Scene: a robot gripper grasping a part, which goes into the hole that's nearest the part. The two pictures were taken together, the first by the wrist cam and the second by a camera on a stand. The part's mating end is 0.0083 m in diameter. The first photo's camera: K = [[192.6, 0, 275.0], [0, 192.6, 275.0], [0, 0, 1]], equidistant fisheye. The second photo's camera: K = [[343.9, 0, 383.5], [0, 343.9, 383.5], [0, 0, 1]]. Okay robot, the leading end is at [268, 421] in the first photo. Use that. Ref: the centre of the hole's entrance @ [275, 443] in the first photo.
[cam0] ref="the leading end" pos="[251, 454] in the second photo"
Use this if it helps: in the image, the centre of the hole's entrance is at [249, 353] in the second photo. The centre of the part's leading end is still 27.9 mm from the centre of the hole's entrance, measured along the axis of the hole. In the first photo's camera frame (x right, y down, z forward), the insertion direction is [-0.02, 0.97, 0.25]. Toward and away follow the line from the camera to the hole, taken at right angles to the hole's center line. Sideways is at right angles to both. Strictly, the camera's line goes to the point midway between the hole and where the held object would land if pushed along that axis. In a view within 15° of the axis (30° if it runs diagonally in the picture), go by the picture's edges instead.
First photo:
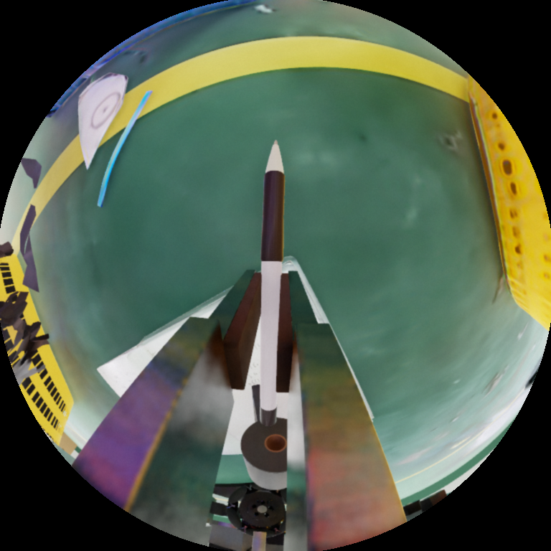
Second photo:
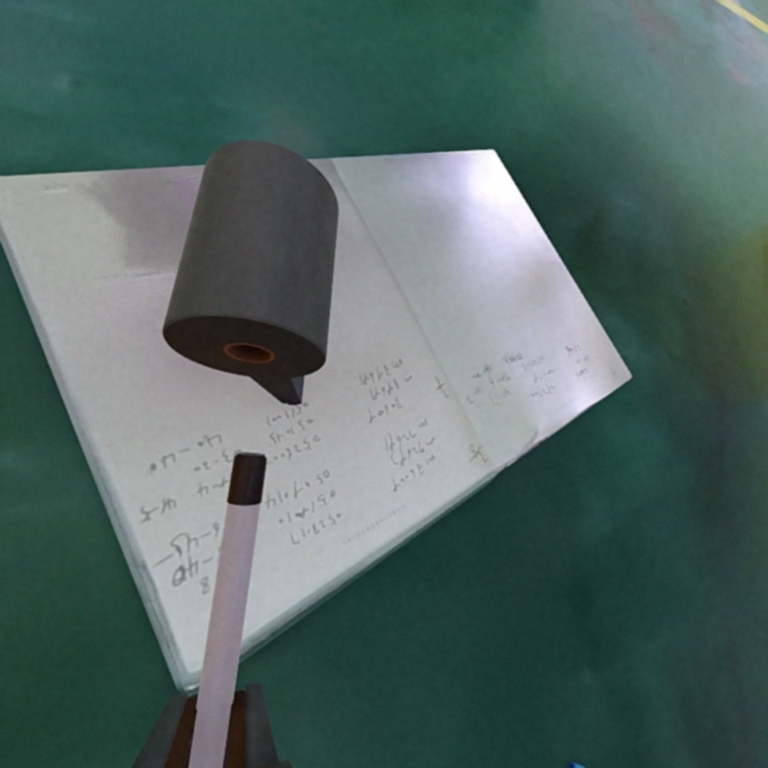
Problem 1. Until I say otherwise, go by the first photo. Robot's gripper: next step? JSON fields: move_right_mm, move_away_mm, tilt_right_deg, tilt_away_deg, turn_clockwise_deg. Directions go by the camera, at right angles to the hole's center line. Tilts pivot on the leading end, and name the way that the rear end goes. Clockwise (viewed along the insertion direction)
{"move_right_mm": 4.3, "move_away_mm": 0.4, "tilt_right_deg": 0, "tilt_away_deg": -13, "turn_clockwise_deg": 0}
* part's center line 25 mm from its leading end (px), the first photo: [268, 384]
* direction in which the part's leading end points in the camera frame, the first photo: [-0.03, 1.00, 0.02]
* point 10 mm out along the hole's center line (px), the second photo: [244, 387]
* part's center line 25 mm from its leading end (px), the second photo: [236, 554]
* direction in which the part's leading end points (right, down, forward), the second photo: [0.10, -0.99, 0.11]
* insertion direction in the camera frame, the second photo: [0.02, -0.95, 0.32]
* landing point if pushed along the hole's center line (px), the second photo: [265, 355]
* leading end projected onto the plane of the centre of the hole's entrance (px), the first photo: [268, 443]
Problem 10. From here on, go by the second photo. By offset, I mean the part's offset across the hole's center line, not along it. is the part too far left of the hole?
no
